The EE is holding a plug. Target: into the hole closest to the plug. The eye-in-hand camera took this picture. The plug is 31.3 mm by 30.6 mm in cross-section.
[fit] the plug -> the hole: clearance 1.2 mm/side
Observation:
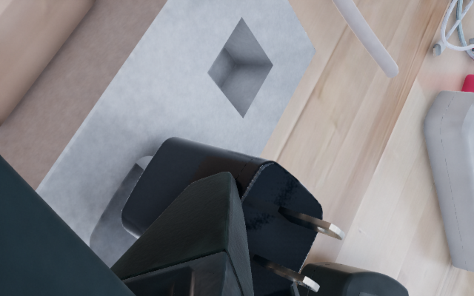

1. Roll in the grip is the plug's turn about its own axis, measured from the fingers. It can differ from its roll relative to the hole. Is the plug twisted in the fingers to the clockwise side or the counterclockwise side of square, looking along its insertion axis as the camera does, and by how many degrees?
the counterclockwise side, 14 degrees

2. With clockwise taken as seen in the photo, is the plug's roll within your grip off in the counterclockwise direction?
Yes

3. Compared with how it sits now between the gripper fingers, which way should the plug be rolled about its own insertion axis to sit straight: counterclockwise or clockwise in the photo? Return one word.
clockwise

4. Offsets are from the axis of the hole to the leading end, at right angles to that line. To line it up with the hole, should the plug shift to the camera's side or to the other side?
the camera's side

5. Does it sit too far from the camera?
Yes.

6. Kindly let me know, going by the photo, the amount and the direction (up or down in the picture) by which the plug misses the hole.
Up, 9.2 mm

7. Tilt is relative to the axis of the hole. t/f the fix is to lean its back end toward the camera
false

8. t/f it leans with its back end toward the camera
true

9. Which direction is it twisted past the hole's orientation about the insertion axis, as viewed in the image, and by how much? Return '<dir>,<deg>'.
counterclockwise,4

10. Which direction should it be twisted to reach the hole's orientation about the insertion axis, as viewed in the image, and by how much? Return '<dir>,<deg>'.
clockwise,4

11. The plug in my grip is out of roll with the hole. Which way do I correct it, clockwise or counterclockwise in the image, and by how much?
Clockwise, by 4°.

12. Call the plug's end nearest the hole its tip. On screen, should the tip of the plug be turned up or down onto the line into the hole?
down

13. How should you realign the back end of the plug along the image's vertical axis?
Tilt it up

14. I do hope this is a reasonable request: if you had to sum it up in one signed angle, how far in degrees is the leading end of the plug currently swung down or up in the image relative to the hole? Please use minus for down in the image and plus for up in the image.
+3°
